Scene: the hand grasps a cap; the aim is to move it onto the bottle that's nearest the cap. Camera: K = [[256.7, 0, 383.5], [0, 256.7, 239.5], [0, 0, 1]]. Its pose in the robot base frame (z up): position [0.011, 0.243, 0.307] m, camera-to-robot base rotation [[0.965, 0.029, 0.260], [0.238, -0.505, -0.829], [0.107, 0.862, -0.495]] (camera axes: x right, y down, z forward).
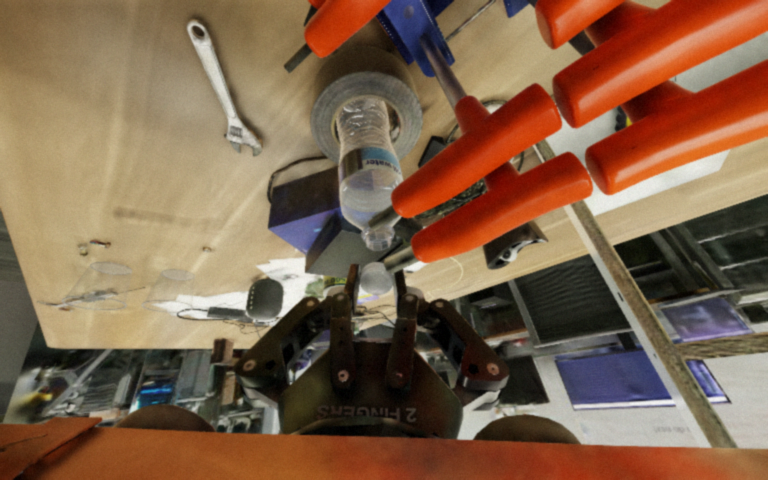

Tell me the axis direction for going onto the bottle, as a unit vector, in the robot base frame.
[0.00, 0.00, -1.00]
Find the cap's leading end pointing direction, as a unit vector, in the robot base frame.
[0.20, -0.41, -0.89]
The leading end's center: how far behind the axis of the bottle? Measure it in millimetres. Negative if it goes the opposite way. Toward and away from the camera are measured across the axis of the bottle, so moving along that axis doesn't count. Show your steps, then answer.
Leading end at (376, 275), bottle at (379, 244)
Gap along the axis ≈ 26.7 mm
Pushed straight on, it lands at (374, 246)
Its miss has a component of 1.0 px away from the viewer
Scale that way ≈ 0.55 px/mm
Offset = 1.0 / 0.55 = 1.8 mm
Answer: +1.8
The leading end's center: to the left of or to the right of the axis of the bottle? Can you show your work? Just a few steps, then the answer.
Leading end at (376, 275), bottle at (379, 244)
Gap along the axis ≈ 26.7 mm
Pushed straight on, it lands at (374, 246)
Its miss has a component of 5.2 px to the left
Scale that way ≈ 1.16 px/mm
Offset = 5.2 / 1.16 = 4.5 mm
Answer: left
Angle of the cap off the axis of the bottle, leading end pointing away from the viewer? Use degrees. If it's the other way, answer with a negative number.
+27
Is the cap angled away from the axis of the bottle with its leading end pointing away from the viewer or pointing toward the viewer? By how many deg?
away, 27°
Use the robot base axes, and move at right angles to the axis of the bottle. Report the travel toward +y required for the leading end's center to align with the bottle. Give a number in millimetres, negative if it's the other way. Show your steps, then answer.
Move to the right ≈ 4.5 mm, along [0.96, 0.26, 0.00]
Move away from the viewer ≈ -1.8 mm, along [0.26, -0.96, 0.00]
y: 4.5 × 0.26 + -1.8 × -0.96 = 2.9 mm
Answer: +2.9
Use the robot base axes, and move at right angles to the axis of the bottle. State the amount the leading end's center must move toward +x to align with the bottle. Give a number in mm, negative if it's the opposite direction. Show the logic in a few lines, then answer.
Move to the right ≈ 4.5 mm, along [0.96, 0.26, 0.00]
Move away from the viewer ≈ -1.8 mm, along [0.26, -0.96, 0.00]
x: 4.5 × 0.96 + -1.8 × 0.26 = 3.9 mm
Answer: +3.9
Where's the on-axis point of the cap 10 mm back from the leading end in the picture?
(376, 283)
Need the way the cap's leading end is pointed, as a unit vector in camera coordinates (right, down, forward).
[0.00, -0.56, 0.83]
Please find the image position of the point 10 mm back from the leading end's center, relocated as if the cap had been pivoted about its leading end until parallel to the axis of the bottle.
(378, 286)
